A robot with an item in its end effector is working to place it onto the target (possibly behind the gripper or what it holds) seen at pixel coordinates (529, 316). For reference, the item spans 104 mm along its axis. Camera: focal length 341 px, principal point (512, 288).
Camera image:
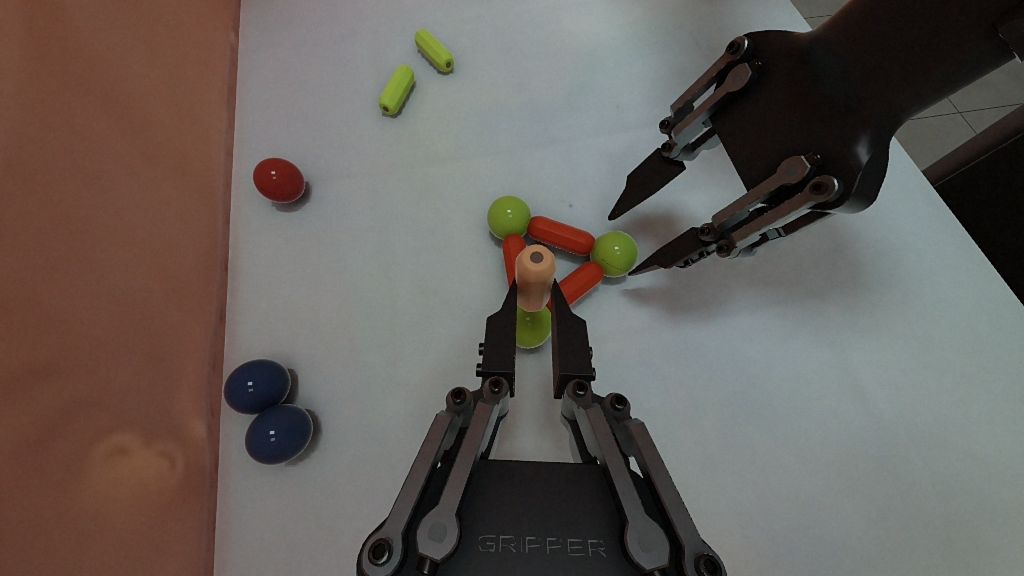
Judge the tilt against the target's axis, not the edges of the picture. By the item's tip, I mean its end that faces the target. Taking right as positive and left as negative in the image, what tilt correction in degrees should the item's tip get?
-2.2°

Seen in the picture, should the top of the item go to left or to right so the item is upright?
right

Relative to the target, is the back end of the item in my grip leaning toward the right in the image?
No

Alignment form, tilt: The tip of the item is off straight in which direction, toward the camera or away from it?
The tip is off straight by 3.6° toward the camera.

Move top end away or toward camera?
toward

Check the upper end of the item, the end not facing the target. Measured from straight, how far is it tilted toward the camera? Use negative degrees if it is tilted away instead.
-3.6°
